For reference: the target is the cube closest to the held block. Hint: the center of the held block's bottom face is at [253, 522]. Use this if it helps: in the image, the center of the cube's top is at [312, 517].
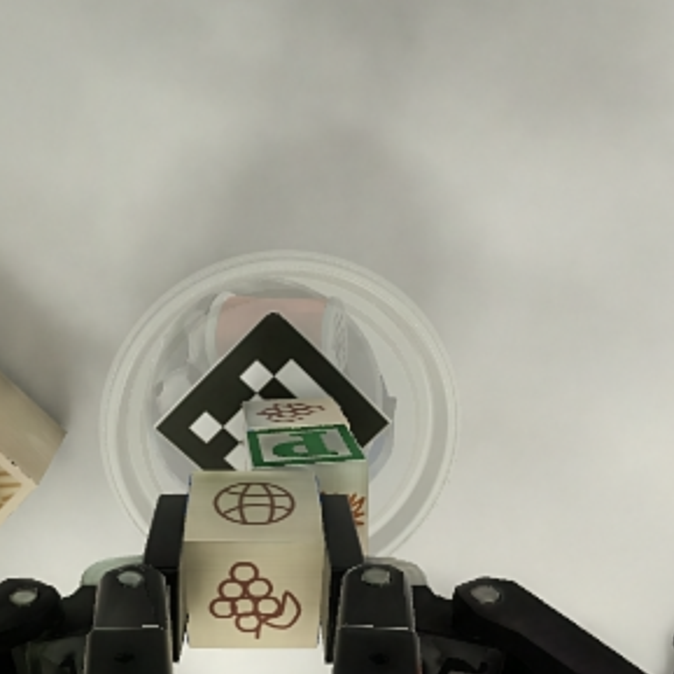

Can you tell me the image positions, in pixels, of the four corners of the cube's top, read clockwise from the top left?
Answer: [250, 467], [369, 458], [368, 563], [257, 573]
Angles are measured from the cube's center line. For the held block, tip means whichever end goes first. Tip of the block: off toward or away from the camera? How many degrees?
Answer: Toward, 7°
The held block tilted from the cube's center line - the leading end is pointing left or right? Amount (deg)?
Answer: right, 5 degrees
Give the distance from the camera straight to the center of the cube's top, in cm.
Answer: 18.2 cm
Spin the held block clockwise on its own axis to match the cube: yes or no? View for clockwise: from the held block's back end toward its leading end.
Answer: no
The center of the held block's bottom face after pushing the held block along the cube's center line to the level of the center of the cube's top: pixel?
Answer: [251, 512]
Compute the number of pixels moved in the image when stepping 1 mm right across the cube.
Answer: 3.9
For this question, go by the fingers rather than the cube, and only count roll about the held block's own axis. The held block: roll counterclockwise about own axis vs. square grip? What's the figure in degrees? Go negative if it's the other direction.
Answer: 0
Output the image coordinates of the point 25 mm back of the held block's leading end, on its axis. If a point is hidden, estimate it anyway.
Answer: [253, 586]
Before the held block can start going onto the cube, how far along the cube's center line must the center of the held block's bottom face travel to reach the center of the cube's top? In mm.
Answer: 6 mm
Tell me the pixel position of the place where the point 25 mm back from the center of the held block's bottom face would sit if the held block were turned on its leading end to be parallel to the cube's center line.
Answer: [260, 572]
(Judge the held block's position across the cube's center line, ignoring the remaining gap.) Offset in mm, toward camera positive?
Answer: 5 mm
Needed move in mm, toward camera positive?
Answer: -5 mm
